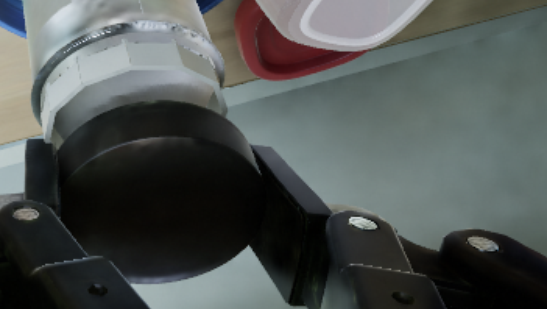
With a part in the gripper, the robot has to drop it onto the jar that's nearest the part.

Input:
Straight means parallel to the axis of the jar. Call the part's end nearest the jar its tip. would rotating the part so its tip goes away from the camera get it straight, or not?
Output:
no
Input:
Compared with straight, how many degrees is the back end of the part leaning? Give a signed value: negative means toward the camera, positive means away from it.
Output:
-14°
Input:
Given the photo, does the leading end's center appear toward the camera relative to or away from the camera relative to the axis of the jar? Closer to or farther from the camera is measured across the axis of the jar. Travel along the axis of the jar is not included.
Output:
Away
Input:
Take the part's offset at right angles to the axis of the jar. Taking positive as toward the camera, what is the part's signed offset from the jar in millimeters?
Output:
-12.3 mm
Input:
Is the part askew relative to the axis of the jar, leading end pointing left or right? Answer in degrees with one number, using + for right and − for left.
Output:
1
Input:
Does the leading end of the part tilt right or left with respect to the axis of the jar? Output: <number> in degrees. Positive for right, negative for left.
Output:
1
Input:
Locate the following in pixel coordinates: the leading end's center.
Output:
(149,180)
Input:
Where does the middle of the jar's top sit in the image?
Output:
(134,126)
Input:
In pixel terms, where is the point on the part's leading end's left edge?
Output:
(50,200)
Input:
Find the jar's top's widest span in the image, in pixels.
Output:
185 px
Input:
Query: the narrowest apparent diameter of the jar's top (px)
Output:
106 px
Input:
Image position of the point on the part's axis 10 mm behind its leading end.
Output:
(156,211)
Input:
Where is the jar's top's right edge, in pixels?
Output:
(227,104)
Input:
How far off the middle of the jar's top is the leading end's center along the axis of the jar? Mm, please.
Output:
8.0 mm
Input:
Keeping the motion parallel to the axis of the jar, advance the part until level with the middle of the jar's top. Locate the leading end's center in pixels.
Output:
(142,153)
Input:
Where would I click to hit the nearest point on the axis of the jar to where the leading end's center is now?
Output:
(141,153)
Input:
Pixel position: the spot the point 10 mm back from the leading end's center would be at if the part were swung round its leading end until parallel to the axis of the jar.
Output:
(158,216)
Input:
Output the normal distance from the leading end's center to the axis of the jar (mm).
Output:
12.3 mm
